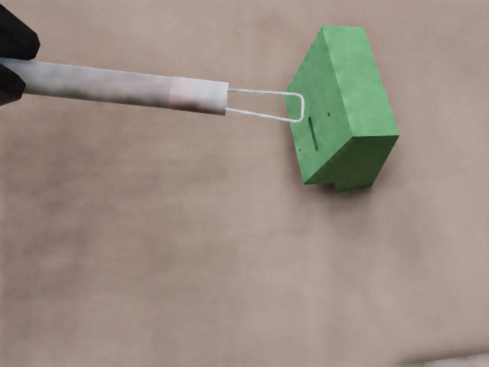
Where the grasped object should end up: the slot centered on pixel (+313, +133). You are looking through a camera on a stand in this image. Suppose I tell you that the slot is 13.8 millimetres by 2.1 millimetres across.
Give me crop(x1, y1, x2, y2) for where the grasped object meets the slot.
crop(220, 0, 410, 190)
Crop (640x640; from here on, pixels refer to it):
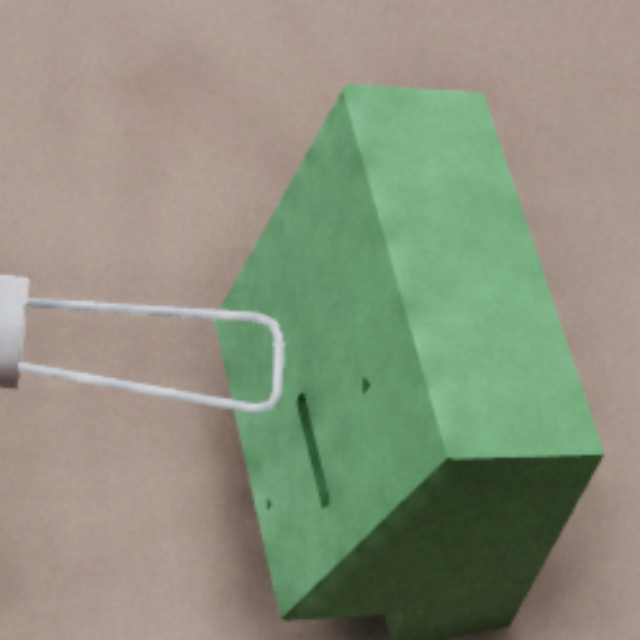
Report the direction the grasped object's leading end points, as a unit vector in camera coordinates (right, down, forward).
[0.99, 0.10, 0.03]
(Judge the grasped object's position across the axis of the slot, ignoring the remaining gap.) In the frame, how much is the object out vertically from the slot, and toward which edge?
9.1 mm, toward the top edge
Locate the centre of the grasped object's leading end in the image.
[283, 365]
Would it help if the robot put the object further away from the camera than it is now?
No
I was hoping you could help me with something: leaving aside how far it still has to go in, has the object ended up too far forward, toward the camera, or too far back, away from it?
back
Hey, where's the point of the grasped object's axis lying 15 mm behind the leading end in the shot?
[146, 350]
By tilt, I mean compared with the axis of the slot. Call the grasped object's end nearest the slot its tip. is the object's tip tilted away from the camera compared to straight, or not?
no
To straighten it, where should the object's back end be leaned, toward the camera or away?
It should be leaned toward the camera.
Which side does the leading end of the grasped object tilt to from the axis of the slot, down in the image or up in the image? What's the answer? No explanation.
down
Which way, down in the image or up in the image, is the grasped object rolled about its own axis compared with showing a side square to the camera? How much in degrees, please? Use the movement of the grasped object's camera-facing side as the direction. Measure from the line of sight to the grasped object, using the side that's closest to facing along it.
34° up
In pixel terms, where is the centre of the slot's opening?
[312, 450]
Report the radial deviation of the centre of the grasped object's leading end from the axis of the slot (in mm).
9.7
